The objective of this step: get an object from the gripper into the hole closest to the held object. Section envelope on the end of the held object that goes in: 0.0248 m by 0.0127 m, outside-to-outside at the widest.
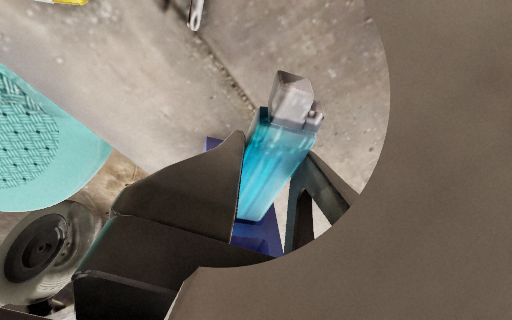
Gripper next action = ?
Tilt the object's tail end 9 degrees away from the camera, pivoting on its leading end. Turn it 2 degrees counterclockwise, as seen from its tail end. Move the object 2 mm right and 1 mm away from the camera. Then slide it straight in.

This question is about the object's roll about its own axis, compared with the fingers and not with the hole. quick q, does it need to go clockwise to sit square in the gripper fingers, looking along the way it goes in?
yes

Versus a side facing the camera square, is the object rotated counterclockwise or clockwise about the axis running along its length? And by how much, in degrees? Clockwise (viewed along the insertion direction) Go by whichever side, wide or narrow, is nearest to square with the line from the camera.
21 degrees counterclockwise

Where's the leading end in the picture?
(239, 211)

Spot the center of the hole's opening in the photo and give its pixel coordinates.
(241, 213)

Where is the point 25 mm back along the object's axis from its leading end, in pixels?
(252, 183)

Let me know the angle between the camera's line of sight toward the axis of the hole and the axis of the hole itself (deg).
44

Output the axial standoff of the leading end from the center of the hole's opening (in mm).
1

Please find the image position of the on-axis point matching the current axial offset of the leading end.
(242, 212)

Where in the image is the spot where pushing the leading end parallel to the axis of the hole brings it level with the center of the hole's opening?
(238, 212)
